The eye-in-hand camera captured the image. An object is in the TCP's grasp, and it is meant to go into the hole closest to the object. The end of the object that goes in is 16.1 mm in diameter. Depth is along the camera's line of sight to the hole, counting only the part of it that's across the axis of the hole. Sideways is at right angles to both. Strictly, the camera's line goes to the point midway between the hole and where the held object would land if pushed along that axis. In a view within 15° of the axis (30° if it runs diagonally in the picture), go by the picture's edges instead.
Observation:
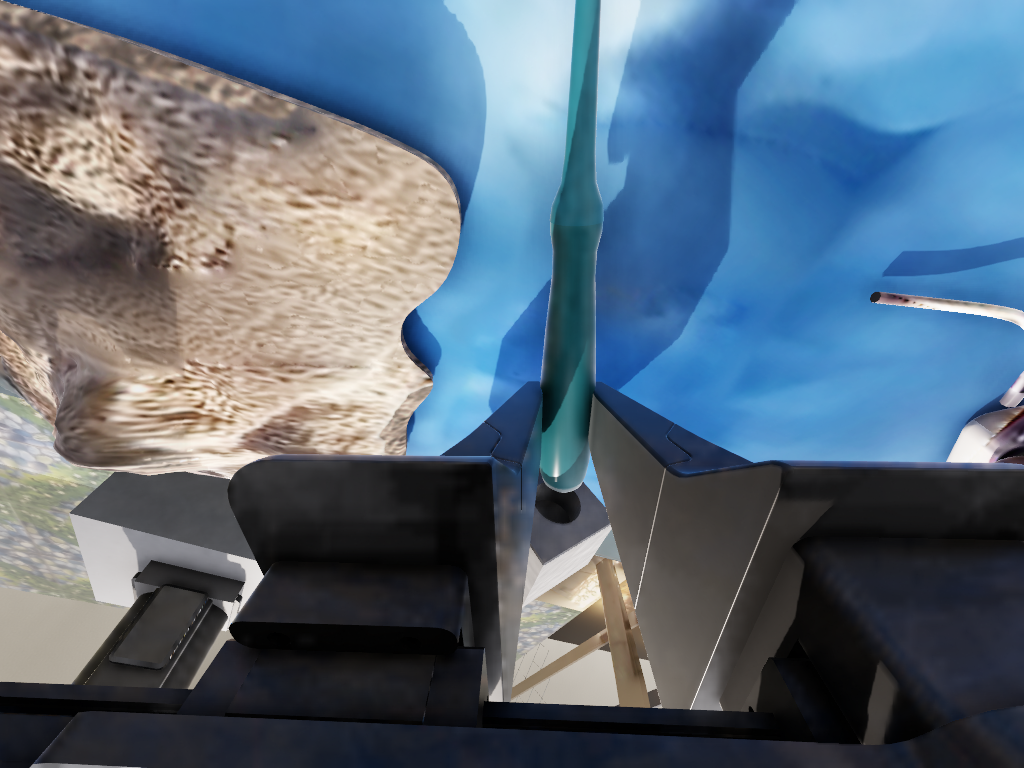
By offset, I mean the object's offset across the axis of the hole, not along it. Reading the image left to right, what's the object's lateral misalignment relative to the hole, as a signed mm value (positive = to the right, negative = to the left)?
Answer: -1.4 mm
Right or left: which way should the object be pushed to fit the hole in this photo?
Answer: It should be pushed to the right.
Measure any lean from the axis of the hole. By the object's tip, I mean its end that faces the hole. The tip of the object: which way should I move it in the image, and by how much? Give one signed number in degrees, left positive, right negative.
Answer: 14°
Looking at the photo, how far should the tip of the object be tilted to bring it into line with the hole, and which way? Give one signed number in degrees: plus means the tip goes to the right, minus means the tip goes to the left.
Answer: -14°
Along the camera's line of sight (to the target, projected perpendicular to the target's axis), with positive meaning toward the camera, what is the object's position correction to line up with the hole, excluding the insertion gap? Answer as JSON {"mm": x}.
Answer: {"mm": -1.0}
